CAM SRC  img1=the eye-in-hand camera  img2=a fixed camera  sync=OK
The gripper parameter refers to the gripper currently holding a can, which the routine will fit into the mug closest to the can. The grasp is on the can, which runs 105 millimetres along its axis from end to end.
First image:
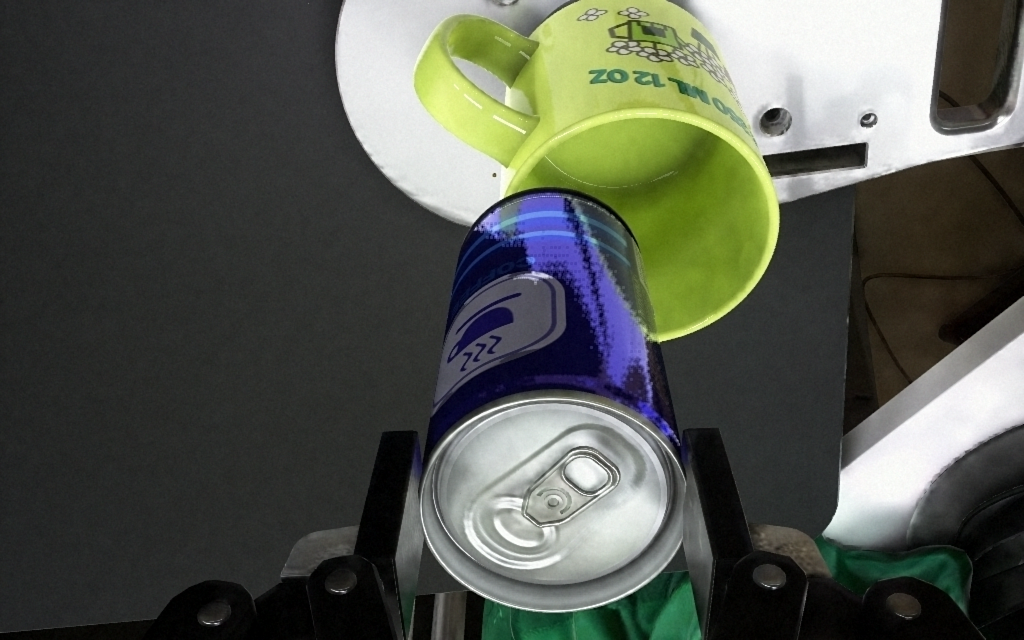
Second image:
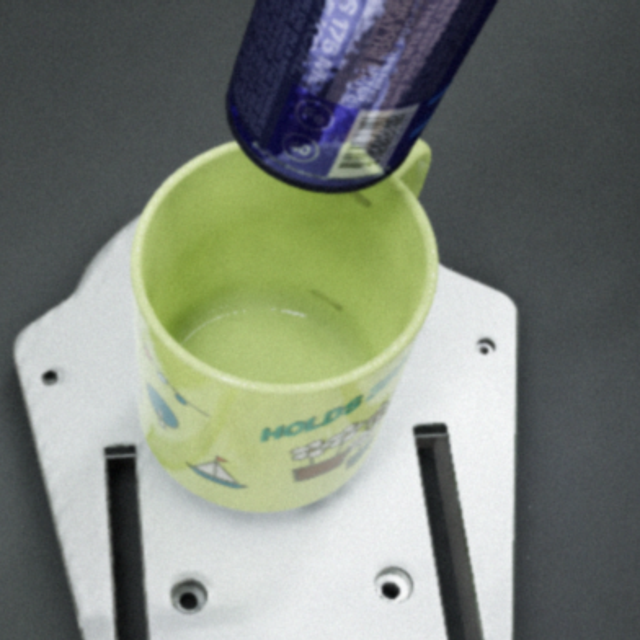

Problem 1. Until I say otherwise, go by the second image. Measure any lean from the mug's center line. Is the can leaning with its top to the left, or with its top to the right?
Top to the right
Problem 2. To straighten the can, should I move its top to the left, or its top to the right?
Top to the left
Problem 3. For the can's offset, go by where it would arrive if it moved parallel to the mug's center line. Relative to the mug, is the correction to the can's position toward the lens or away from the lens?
Toward the lens
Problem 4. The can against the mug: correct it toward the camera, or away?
toward the camera
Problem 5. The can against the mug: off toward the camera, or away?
away
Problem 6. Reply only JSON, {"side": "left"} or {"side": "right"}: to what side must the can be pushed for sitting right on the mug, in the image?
{"side": "left"}
